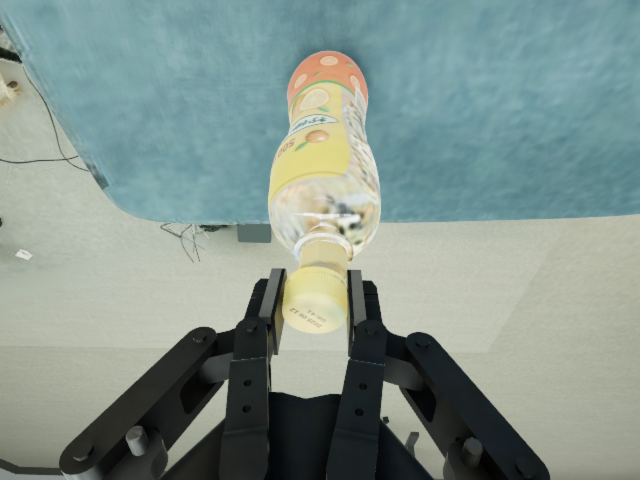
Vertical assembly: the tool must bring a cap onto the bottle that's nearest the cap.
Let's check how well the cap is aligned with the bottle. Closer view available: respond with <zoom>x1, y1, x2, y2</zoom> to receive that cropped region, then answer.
<zoom>250, 230, 380, 360</zoom>
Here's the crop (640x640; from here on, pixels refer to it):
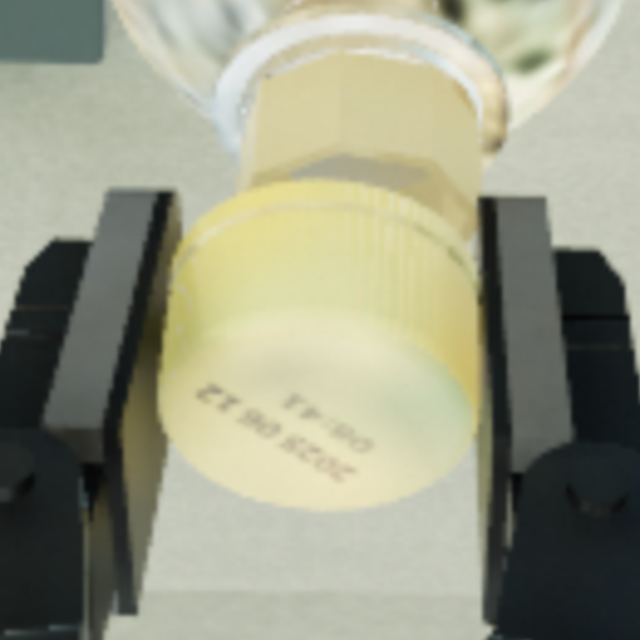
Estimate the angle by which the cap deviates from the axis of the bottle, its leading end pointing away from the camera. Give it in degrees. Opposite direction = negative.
4
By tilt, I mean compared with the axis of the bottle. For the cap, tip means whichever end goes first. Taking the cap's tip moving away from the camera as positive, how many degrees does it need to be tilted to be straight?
-4°
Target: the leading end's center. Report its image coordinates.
(325, 285)
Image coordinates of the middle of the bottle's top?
(357, 224)
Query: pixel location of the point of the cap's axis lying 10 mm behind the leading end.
(320, 366)
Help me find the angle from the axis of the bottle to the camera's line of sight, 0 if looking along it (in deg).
52
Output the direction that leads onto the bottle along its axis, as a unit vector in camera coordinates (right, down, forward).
[0.03, -0.72, 0.69]
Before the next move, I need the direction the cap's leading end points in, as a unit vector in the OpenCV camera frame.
[0.04, -0.67, 0.74]
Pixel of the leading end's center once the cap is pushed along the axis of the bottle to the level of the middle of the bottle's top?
(328, 225)
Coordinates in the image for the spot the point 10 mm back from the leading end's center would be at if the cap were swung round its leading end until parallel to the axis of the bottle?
(322, 370)
